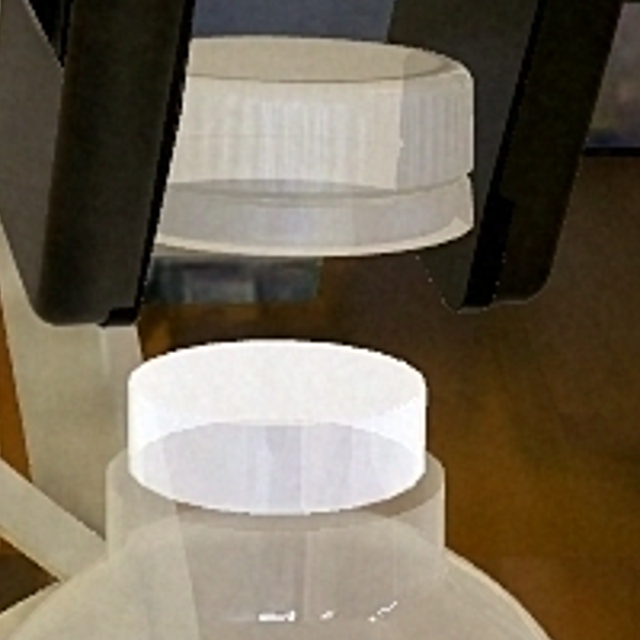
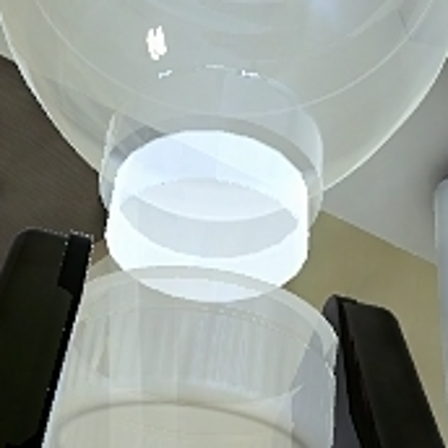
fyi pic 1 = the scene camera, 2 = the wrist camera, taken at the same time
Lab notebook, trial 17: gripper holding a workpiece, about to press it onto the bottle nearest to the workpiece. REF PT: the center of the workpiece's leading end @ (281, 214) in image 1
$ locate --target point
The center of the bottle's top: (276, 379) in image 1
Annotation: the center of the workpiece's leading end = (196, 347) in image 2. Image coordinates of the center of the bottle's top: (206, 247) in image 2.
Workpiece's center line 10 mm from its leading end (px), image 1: (285, 77)
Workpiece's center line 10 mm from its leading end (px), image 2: (185, 442)
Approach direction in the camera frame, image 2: [0.06, -0.84, 0.55]
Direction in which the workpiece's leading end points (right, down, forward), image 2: [0.08, -0.83, 0.54]
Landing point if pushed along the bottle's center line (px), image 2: (205, 246)
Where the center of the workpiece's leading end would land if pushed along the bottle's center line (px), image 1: (279, 379)
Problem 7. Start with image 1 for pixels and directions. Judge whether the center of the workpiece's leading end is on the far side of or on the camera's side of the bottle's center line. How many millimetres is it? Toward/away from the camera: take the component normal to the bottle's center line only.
0.2 mm to the camera's side
